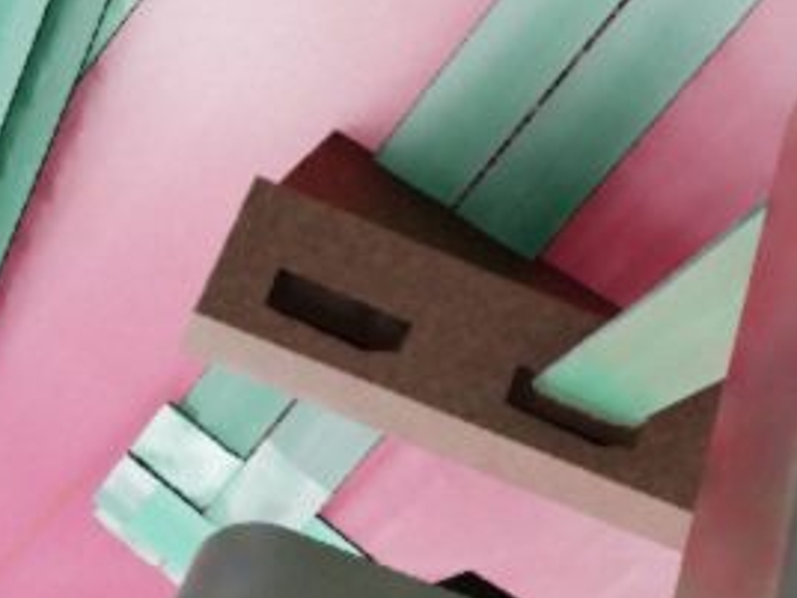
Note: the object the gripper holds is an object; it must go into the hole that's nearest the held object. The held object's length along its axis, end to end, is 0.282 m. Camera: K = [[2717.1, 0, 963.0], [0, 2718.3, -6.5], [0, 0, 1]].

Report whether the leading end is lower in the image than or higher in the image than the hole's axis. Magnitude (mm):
0.1 mm higher

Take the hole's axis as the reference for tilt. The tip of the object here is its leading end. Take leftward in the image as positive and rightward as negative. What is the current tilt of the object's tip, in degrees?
-3.6°

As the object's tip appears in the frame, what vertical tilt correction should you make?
Tip tilted down

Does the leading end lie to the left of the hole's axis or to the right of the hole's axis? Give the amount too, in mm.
0.2 mm left

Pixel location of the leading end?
[582, 405]

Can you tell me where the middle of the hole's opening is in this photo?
[574, 412]

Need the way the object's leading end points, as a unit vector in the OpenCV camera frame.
[-0.26, 0.22, 0.94]

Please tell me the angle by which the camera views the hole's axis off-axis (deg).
13.3

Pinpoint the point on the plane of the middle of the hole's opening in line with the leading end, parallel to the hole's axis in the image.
[573, 411]
